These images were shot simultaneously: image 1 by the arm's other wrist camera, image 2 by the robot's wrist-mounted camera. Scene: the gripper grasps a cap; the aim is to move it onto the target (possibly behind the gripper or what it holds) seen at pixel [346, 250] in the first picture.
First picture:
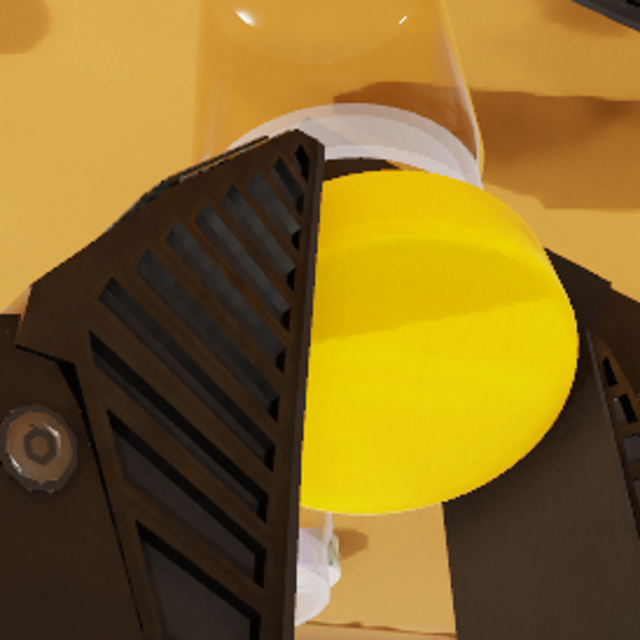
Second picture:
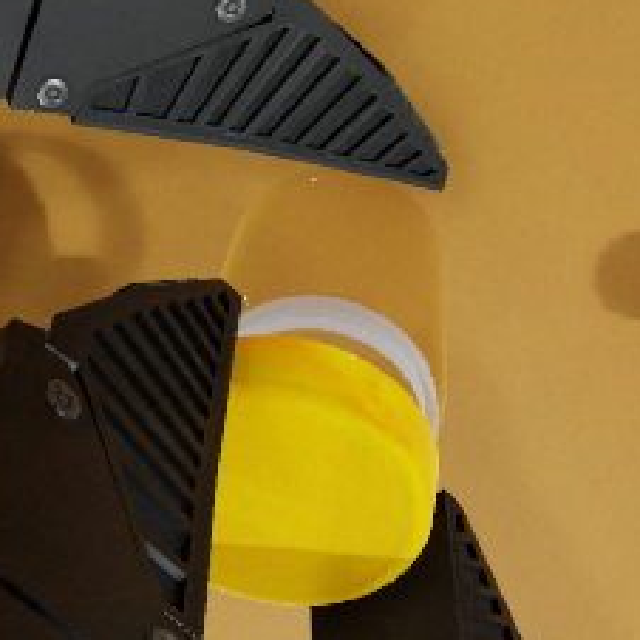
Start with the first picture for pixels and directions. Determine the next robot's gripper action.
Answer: Tilt the cap's tail end 3.9 deg left and 13.4 deg farther from the camera, pivoting on its leading end. Move the cap 0.3 cm left and 0.2 cm closer to the camera. Then slide it straight on.
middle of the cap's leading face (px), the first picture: (376, 316)
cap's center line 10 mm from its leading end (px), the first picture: (390, 374)
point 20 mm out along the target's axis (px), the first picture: (360, 388)
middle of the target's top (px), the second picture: (310, 431)
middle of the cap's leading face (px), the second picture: (286, 449)
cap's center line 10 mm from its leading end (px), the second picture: (274, 498)
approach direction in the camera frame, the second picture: [0.09, -0.55, 0.83]
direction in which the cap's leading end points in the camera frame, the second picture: [0.16, -0.72, 0.68]
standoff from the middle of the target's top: 0.9 cm
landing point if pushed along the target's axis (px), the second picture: (292, 418)
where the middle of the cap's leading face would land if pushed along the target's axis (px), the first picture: (368, 258)
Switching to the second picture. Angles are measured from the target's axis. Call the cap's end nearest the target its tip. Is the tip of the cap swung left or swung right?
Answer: It's swung right.
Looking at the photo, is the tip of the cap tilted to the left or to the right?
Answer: To the right.
